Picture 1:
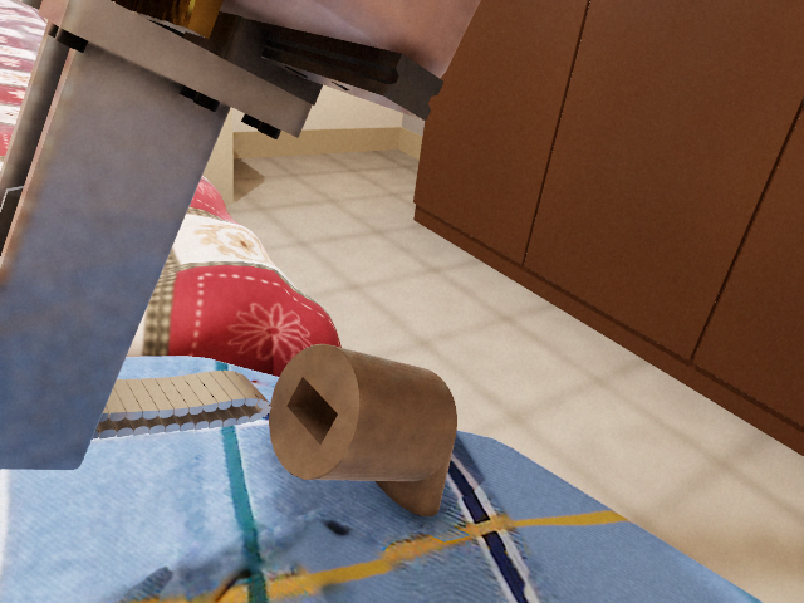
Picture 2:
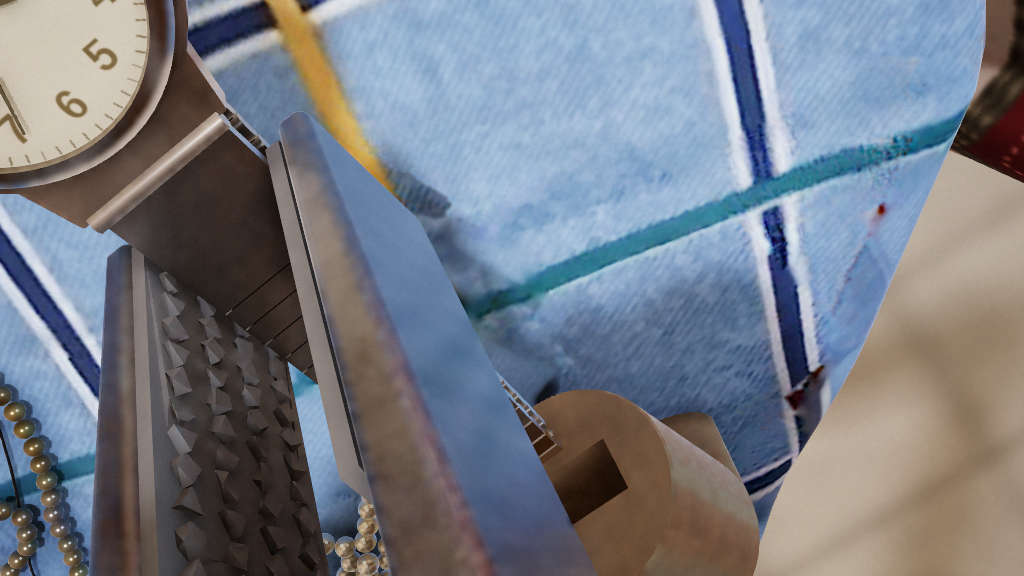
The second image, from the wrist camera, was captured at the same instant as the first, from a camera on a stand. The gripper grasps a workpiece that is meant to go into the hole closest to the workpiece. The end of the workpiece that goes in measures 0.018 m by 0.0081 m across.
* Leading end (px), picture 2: (520, 475)
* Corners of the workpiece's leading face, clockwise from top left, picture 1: (247, 374), (272, 401), (270, 416), (244, 388)

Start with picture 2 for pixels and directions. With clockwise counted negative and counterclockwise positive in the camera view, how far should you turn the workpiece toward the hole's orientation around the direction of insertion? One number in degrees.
-7°

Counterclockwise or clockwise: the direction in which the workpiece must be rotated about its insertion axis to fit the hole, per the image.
clockwise
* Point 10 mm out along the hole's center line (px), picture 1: (286, 406)
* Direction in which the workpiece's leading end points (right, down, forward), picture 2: [0.54, 0.61, 0.58]
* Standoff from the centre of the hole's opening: 21 mm
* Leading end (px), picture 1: (258, 394)
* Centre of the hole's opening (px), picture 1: (311, 409)

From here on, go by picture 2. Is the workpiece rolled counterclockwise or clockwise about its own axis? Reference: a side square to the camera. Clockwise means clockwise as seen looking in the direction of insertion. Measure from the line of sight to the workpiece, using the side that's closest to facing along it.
Clockwise

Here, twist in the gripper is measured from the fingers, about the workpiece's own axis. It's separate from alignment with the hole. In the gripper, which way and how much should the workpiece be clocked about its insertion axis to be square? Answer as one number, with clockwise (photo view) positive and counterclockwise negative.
6°

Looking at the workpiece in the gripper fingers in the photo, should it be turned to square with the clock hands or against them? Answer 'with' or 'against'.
with

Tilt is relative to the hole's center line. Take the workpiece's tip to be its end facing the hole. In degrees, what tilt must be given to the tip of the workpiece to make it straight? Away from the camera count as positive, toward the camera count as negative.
+9°

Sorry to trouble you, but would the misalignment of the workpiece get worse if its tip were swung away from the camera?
No

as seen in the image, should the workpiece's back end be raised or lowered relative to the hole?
it should be lowered.

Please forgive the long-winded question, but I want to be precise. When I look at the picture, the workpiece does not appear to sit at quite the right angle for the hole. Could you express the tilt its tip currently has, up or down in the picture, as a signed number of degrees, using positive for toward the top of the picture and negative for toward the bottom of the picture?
-13°
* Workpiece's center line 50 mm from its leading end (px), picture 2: (324, 298)
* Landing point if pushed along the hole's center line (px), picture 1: (313, 402)
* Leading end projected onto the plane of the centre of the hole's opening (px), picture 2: (578, 500)
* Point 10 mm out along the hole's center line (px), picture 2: (544, 480)
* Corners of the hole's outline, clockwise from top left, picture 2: (517, 496), (602, 438), (628, 487), (538, 547)
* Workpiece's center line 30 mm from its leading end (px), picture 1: (147, 402)

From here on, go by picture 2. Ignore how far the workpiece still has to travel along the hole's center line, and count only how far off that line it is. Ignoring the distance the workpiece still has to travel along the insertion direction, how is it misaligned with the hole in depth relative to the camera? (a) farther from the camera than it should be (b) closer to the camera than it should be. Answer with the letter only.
b
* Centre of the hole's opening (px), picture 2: (571, 492)
